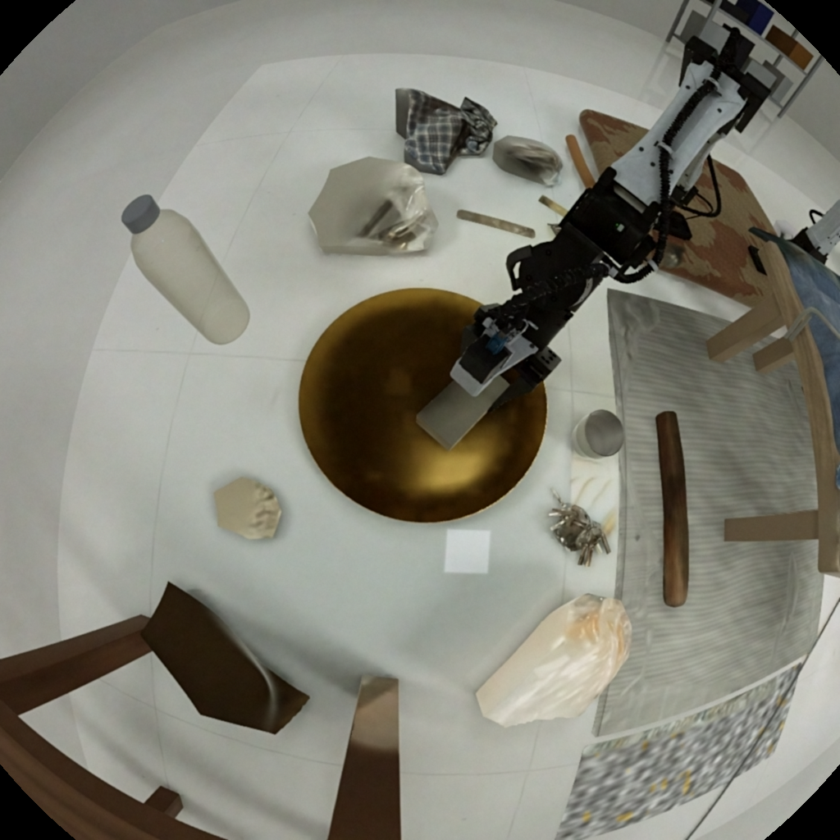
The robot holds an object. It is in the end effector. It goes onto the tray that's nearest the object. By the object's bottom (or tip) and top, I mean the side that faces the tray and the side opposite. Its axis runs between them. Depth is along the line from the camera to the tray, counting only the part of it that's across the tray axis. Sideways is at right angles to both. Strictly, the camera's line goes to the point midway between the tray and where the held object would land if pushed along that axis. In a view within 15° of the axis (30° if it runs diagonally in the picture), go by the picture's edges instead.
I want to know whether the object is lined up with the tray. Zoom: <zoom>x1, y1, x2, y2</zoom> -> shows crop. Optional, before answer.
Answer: <zoom>400, 330, 580, 510</zoom>
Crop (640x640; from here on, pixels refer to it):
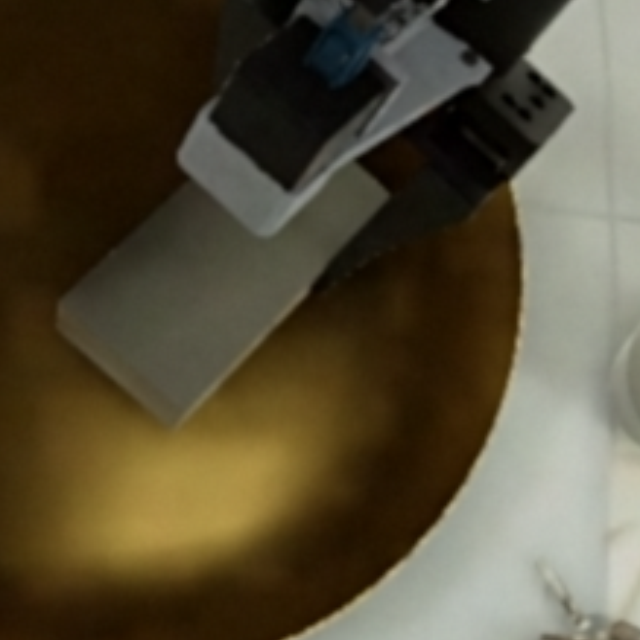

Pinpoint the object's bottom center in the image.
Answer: (220, 276)

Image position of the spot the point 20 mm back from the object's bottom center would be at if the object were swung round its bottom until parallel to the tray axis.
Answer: (228, 259)

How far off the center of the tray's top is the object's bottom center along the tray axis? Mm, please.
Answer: Unclear at this size: roughly 0 to 12 mm. A closer look would help.

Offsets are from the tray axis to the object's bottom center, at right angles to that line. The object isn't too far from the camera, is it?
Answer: No, it isn't.

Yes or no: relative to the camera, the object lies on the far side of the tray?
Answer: No

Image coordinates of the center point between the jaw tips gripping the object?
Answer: (257, 231)

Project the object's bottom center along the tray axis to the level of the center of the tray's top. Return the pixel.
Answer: (219, 278)

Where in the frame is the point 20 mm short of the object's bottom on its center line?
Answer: (229, 258)

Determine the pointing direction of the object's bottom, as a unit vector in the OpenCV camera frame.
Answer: [-0.04, 0.27, 0.96]

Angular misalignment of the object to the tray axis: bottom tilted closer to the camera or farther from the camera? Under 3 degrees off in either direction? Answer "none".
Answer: none
